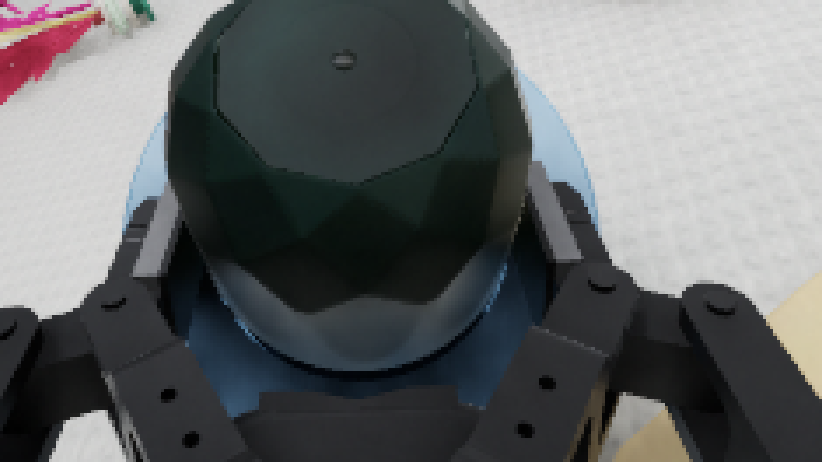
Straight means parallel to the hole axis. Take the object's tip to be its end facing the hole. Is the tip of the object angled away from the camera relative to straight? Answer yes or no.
no

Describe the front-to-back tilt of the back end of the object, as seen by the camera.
Leaning away from the camera

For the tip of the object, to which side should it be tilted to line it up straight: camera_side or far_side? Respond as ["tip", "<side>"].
["tip", "far_side"]
